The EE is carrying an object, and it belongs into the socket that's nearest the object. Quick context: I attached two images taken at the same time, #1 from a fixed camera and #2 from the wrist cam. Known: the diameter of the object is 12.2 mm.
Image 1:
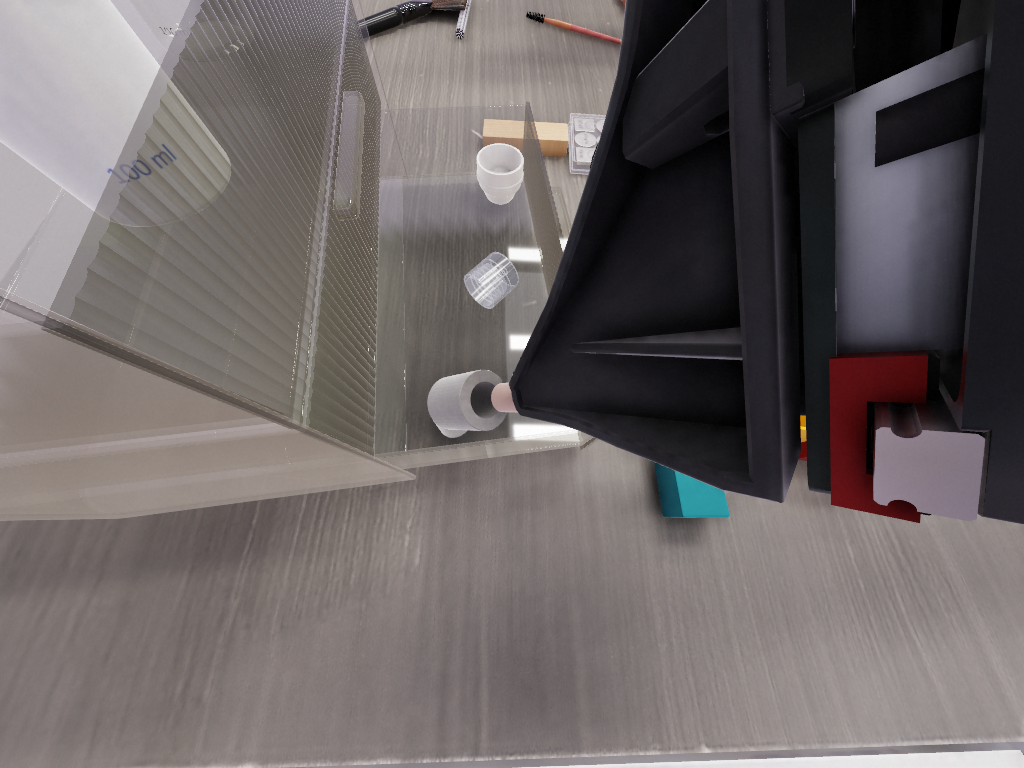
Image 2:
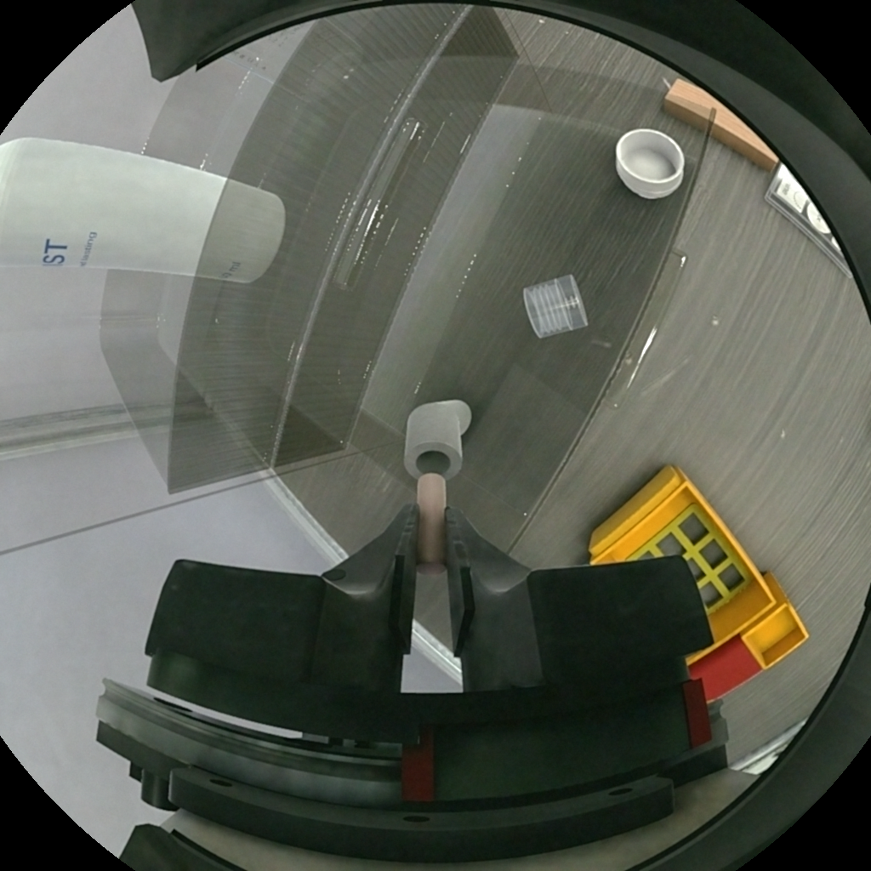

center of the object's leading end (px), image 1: (502, 397)
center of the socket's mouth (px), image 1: (486, 399)
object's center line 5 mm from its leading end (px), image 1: (510, 397)
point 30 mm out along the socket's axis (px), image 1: (531, 395)
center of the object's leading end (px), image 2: (431, 482)
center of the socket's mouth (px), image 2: (433, 463)
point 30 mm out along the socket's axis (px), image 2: (432, 512)
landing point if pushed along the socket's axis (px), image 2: (431, 462)
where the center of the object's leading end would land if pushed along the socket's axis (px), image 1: (484, 399)
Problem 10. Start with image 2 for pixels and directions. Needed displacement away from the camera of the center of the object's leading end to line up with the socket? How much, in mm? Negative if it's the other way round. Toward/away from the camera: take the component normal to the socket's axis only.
0.5
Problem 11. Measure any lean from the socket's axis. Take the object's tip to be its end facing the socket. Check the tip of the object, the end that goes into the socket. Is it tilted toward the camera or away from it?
Toward the camera
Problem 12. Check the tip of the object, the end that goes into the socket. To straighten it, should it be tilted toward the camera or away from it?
Away from it
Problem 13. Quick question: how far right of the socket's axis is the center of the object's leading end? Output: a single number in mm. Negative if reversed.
-0.7
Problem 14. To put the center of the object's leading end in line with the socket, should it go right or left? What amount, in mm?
right, 0.7 mm
